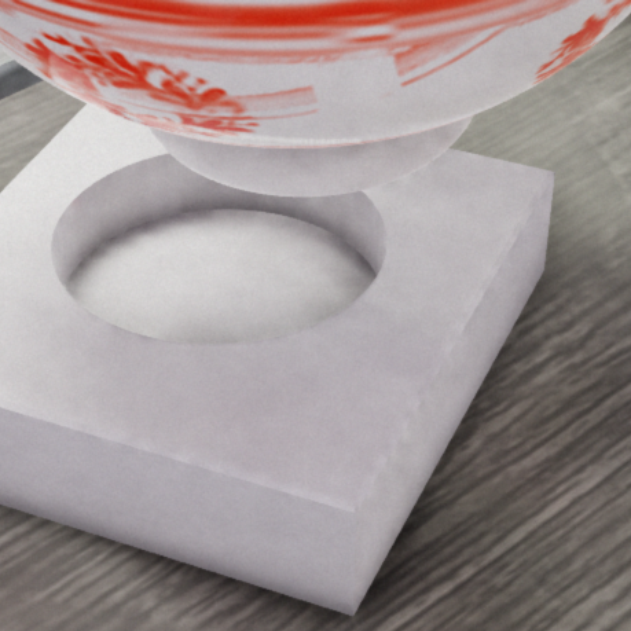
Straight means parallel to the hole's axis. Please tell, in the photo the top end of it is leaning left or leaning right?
left
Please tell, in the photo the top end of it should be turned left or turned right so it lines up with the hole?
right
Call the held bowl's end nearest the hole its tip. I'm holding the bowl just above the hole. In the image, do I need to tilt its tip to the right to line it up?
No
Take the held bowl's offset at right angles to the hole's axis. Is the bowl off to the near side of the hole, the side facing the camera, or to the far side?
near
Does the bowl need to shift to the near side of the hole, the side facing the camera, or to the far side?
far
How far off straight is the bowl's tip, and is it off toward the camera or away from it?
5°, away from the camera
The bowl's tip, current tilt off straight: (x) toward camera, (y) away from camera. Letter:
y
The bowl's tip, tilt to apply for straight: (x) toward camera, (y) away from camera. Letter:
x
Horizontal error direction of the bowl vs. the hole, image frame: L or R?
R
